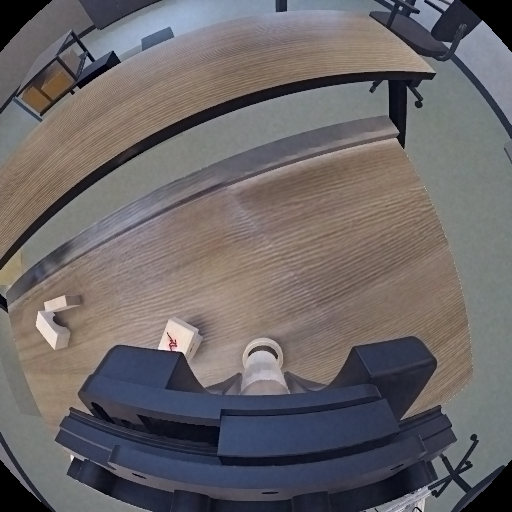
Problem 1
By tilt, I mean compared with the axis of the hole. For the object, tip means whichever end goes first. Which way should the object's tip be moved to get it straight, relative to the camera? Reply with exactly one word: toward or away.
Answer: toward
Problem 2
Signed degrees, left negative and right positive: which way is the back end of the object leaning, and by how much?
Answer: +2°
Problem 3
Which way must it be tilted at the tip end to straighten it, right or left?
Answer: right
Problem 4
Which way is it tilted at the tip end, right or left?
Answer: left
